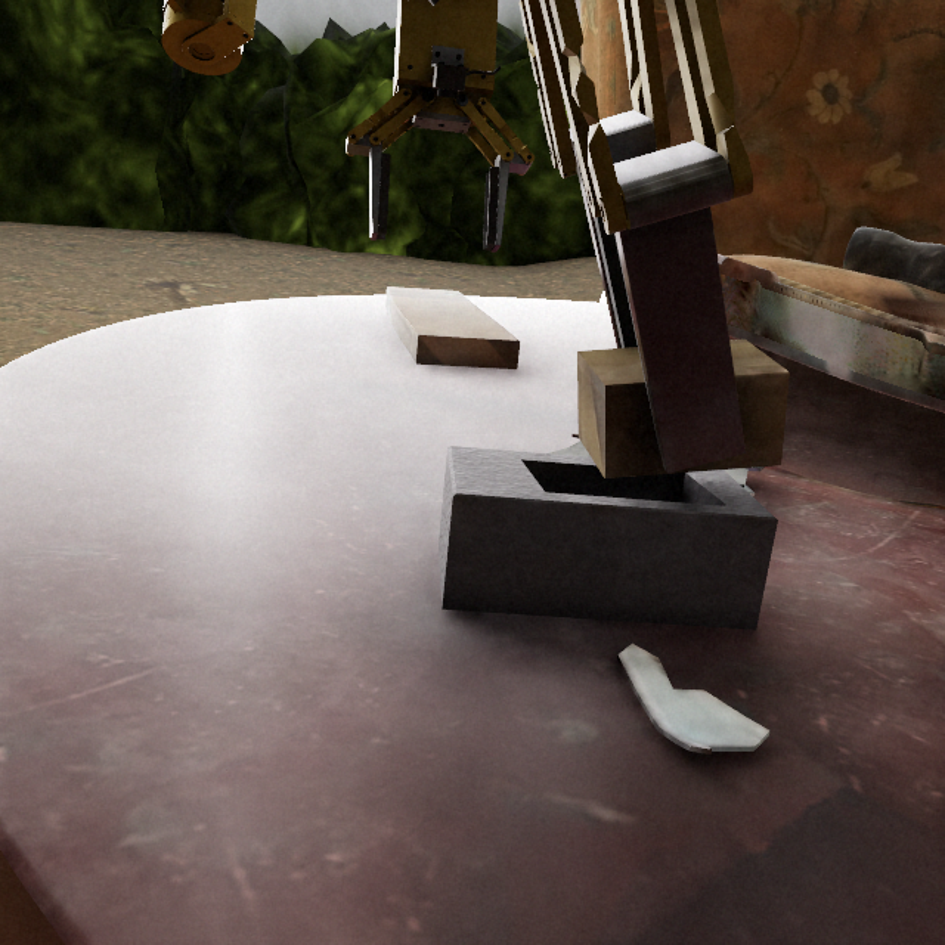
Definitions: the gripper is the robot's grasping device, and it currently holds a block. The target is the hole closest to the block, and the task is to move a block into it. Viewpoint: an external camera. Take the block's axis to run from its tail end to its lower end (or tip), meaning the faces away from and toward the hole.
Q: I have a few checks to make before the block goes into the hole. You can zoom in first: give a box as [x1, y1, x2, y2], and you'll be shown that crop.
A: [430, 270, 940, 780]
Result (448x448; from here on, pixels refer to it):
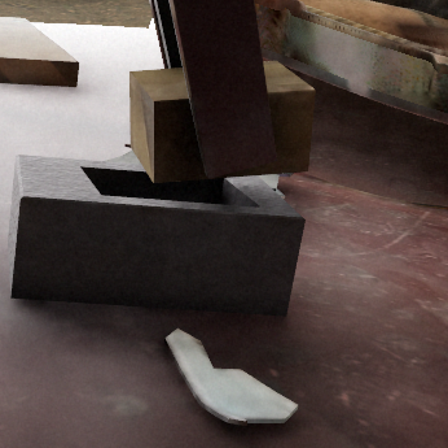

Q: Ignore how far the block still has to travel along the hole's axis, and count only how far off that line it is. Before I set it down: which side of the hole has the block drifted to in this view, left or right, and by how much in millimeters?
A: Right, 14.4 millimeters

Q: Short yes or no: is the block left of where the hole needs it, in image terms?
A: No

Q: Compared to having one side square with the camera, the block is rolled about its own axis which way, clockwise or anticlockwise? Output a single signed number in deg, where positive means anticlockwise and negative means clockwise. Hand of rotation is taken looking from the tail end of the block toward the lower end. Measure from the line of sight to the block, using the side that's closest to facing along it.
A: +14

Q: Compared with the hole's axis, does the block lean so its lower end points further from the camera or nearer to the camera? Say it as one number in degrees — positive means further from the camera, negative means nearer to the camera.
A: +12

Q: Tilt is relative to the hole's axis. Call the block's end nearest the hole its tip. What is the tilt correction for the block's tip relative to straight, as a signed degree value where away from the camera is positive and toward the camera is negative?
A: -12°

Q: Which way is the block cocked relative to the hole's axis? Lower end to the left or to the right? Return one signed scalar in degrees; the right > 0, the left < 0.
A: +7

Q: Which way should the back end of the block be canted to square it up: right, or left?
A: It should be canted right.

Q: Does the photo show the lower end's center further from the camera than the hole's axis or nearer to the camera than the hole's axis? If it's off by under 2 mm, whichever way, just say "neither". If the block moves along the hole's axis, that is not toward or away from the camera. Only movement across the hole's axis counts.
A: Further

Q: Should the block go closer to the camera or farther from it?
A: Closer
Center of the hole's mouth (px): [166, 186]
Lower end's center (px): [215, 159]
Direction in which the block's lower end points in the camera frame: [0.06, 0.90, 0.44]
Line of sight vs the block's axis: 65°
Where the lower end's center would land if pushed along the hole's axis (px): [211, 183]
